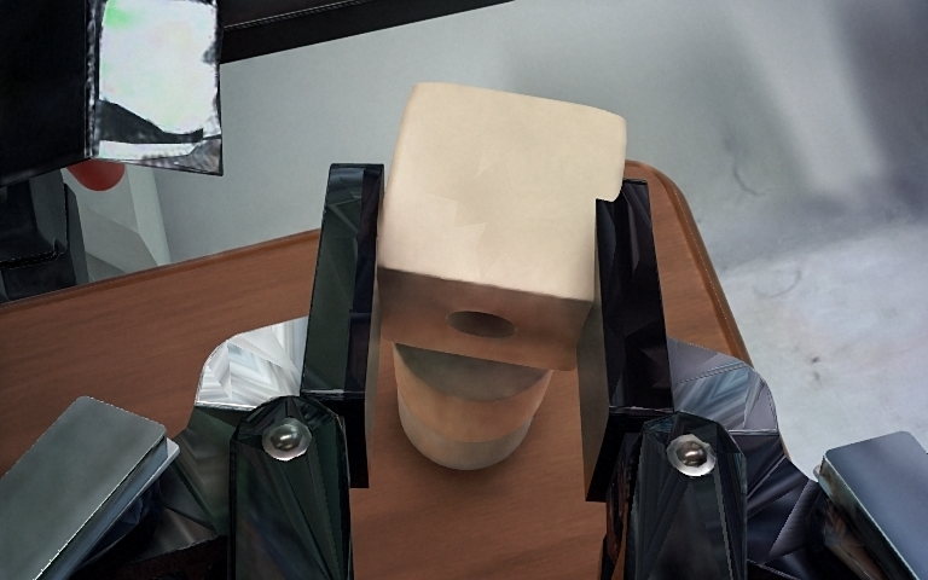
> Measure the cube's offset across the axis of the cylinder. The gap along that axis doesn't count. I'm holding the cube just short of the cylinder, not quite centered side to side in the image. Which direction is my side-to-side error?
Rightward.

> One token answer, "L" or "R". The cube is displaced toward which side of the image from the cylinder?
R

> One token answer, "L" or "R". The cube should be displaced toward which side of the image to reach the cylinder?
L

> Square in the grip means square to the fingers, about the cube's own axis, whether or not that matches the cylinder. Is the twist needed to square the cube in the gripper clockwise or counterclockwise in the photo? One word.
counterclockwise

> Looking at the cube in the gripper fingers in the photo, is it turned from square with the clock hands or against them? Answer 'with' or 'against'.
with

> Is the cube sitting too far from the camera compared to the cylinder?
Yes

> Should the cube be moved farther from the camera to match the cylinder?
No

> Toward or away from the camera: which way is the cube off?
Away from the camera
